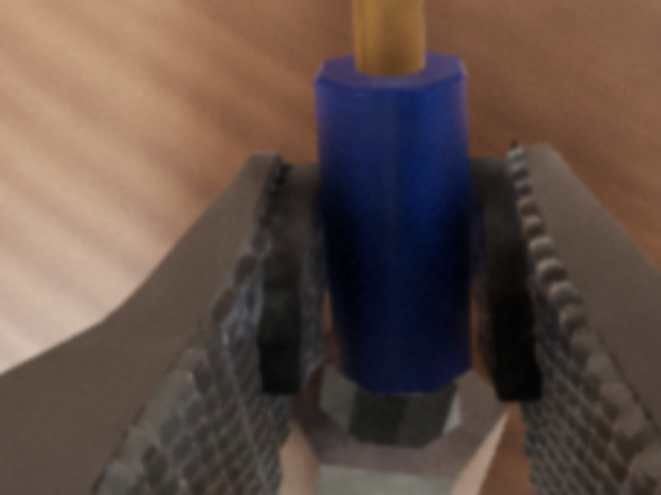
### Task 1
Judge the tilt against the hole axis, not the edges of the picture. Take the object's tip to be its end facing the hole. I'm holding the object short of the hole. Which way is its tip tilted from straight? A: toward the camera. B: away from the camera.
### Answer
A
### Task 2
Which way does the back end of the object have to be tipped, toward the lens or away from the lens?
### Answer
Toward the lens
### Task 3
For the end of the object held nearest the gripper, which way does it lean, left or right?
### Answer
left
